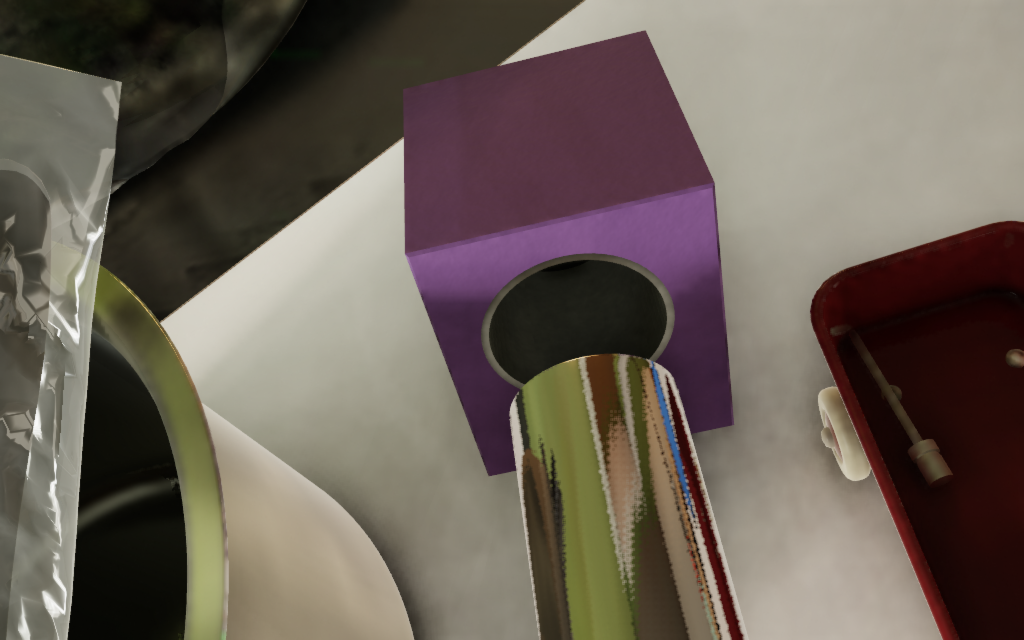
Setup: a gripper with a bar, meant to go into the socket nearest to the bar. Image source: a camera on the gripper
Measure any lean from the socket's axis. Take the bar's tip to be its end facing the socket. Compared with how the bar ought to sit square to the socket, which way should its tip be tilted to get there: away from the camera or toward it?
Away from the camera
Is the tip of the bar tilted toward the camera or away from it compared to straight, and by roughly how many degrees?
Toward the camera, 8°
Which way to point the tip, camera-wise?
Away from the camera.
